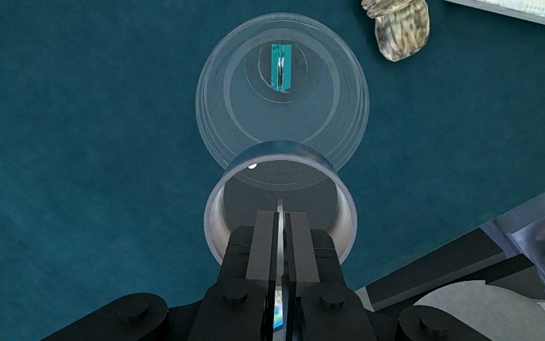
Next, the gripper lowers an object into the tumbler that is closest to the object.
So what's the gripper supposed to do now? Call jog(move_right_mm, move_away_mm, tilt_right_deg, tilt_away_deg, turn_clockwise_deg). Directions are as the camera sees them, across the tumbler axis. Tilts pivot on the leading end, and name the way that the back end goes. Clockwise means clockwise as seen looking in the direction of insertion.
jog(0.8, -33.5, 0, 0, 0)
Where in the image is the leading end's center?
(280, 200)
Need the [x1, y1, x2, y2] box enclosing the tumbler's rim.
[204, 29, 359, 183]
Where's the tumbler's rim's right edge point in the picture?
(359, 111)
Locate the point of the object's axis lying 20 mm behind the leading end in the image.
(280, 225)
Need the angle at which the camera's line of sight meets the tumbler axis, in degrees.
12
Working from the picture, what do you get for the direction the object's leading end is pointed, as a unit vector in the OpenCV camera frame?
[0.01, -0.37, 0.93]
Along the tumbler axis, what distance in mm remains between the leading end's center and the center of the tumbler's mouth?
Can't tell exactly from nearly end-on: about 0 to 4 mm. A look from the side would settle it.
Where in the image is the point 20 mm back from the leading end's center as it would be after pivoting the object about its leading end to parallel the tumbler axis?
(280, 225)
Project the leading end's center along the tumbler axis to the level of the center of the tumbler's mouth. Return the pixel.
(280, 198)
